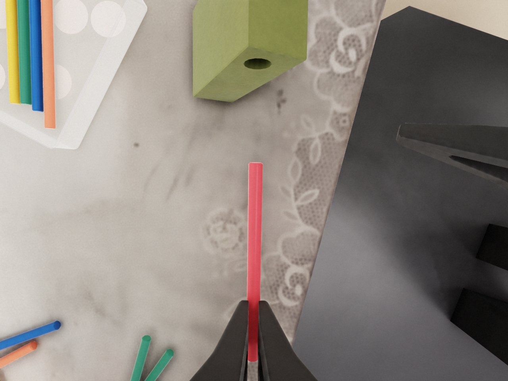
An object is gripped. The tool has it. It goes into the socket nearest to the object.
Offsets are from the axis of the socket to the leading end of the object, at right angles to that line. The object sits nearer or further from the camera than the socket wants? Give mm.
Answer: Nearer, 3.4 mm.
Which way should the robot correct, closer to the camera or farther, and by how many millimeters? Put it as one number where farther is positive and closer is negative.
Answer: +3.4 mm
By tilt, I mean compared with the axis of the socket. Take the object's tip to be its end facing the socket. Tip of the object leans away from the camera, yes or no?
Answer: No
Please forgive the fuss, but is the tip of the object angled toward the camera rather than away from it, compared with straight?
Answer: Yes
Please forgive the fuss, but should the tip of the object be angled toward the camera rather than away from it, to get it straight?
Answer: No
